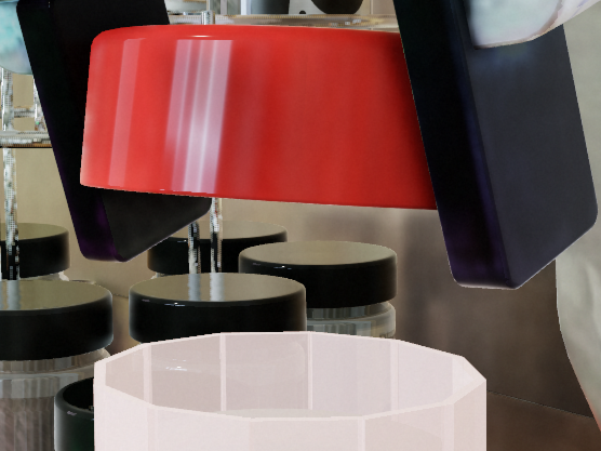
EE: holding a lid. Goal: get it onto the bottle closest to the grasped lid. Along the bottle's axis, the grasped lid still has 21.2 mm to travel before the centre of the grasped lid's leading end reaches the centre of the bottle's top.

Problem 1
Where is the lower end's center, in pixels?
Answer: (297, 197)
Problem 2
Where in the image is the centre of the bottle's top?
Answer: (283, 370)
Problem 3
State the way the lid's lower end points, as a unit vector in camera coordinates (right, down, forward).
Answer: [-0.06, 1.00, 0.00]
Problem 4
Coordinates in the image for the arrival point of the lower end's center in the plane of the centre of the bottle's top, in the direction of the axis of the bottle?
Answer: (299, 364)
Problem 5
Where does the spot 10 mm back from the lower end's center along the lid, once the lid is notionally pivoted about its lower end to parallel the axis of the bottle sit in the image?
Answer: (297, 117)
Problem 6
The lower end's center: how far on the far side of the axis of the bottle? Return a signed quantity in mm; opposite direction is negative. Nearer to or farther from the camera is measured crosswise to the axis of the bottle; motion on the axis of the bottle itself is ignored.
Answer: 3
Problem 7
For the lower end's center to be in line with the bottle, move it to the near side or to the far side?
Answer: near side
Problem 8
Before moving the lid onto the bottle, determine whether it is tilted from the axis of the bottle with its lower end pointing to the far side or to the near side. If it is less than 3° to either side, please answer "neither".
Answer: near side
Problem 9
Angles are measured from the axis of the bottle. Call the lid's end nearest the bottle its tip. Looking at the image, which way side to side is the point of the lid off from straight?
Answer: Left
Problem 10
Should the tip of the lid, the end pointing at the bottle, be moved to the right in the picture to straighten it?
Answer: Yes
